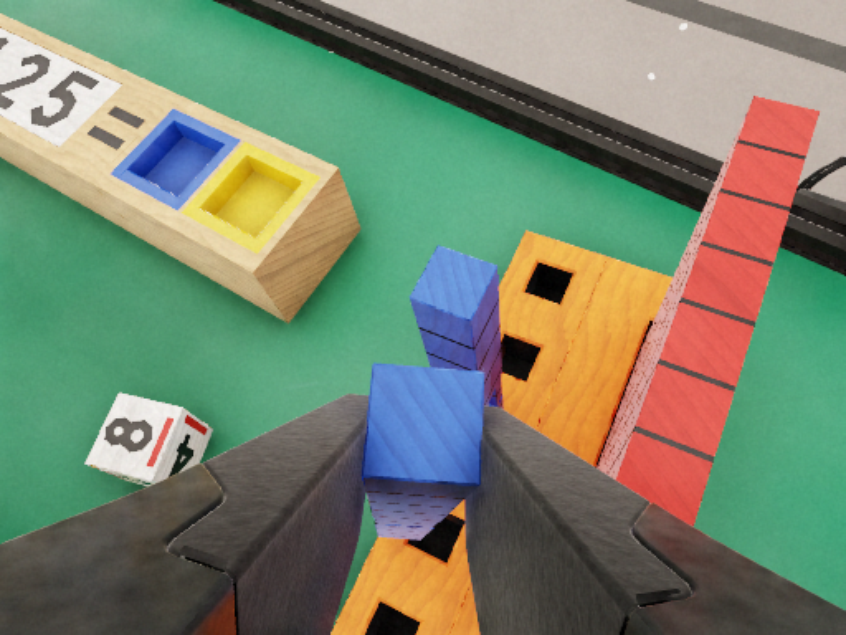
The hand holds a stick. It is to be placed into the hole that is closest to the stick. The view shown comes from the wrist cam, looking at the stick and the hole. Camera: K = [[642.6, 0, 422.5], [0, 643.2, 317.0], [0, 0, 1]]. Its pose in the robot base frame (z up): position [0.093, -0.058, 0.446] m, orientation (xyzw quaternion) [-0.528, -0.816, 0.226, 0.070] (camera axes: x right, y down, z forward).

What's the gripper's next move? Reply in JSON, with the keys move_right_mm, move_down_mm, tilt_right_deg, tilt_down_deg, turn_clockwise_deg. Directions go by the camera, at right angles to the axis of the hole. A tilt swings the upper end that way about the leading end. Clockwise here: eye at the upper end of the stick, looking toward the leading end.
{"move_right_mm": 8.9, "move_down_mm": 2.0, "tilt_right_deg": -10, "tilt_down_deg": -5, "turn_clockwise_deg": 22}
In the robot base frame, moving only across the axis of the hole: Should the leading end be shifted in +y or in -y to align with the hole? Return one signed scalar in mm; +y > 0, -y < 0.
8.8
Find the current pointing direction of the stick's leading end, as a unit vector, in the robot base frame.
[0.00, -0.19, -0.98]
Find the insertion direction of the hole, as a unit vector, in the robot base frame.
[0.00, 0.00, -1.00]
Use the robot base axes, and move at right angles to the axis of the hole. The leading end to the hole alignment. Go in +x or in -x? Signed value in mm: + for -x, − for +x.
2.1
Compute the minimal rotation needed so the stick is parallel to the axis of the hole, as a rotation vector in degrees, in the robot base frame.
[11, 0, 0]
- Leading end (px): (401, 515)
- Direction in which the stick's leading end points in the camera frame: [-0.05, 0.37, 0.93]
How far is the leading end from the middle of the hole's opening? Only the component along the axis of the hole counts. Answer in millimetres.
Hard to tell from nearly end-on: about 5 to 29 mm. A look from the side would help.
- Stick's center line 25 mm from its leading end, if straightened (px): (388, 500)
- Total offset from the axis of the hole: 9.1 mm
